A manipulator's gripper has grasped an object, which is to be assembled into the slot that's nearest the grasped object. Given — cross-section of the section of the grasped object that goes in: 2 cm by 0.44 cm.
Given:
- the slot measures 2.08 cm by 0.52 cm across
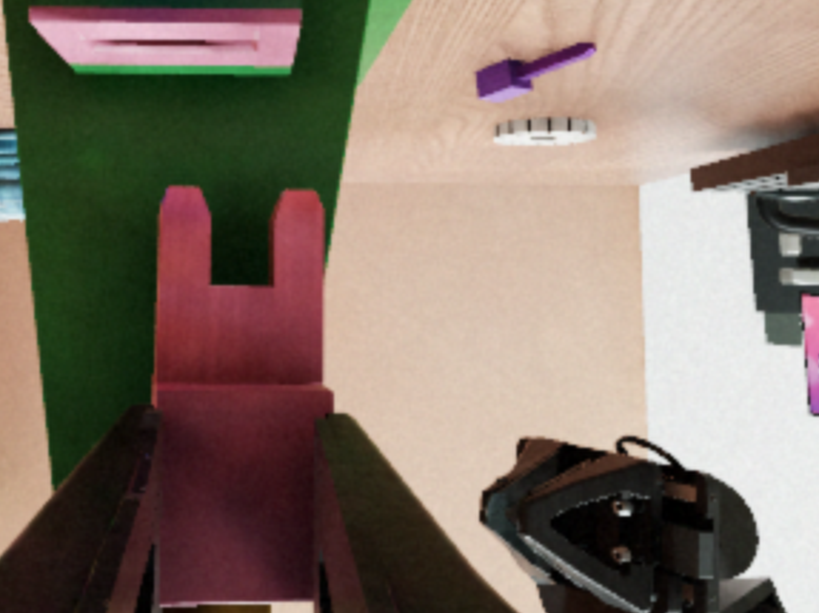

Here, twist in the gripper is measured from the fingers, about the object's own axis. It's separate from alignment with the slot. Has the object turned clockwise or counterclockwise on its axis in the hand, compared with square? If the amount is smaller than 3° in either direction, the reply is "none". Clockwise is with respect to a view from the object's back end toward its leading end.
clockwise
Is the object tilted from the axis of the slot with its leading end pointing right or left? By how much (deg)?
0°
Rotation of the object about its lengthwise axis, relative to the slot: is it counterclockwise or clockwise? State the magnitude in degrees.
clockwise, 8°
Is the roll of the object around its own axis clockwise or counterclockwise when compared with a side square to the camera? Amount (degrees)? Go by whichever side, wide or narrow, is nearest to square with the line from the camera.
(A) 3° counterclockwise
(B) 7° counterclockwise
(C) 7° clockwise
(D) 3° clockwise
C
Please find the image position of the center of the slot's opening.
(172, 46)
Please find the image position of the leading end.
(241, 189)
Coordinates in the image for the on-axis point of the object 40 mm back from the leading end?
(236, 533)
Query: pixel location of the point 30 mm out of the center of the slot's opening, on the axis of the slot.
(164, 282)
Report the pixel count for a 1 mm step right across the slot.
7.8
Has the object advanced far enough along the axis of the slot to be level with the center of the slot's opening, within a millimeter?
no
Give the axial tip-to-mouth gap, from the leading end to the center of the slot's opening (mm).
18.4 mm
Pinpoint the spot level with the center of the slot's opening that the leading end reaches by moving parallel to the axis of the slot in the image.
(243, 46)
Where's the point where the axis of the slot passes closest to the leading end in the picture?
(167, 188)
